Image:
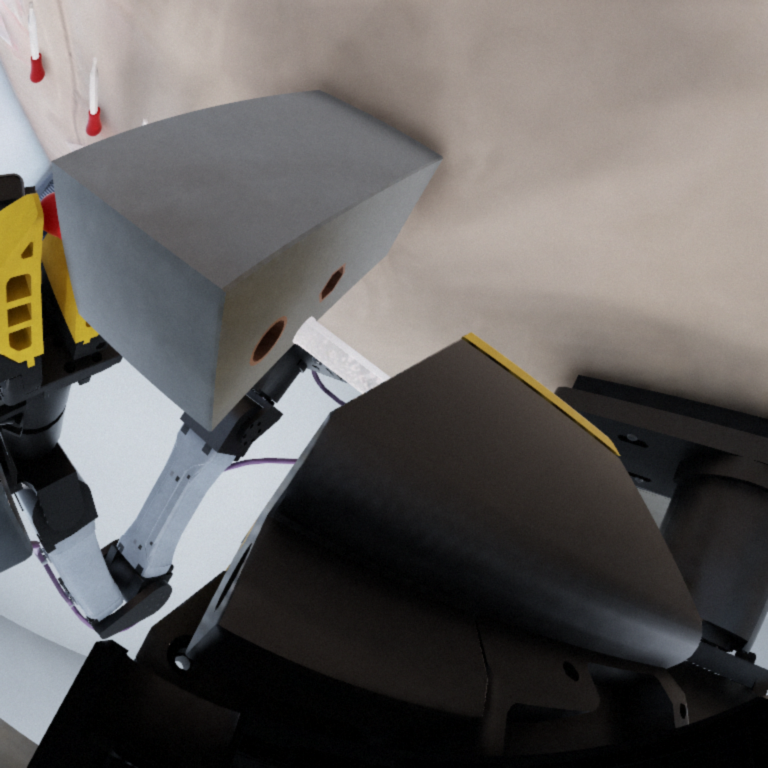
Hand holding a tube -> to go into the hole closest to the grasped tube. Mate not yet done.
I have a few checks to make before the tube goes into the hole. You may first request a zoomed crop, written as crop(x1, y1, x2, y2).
crop(240, 240, 440, 440)
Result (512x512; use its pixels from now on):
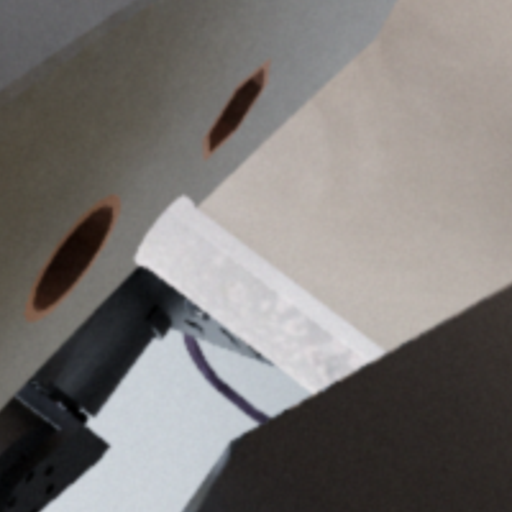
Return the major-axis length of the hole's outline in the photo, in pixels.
129 px
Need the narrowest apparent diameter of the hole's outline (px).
34 px
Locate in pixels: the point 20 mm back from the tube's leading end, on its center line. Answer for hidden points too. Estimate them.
[340, 365]
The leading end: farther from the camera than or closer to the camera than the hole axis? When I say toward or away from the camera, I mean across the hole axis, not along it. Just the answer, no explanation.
farther
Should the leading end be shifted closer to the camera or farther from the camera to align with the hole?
closer
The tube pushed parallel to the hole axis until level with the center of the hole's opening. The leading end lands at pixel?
[127, 204]
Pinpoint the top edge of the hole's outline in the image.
[111, 206]
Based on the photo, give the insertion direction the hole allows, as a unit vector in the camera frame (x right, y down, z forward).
[-0.81, -0.58, -0.04]
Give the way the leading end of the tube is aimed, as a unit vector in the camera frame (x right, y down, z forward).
[-0.79, -0.61, -0.07]
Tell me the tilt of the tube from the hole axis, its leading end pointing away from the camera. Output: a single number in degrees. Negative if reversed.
-2
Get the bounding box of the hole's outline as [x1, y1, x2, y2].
[33, 205, 112, 311]
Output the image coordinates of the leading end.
[160, 228]
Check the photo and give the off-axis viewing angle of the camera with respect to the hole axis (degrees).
75 deg
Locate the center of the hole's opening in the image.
[73, 258]
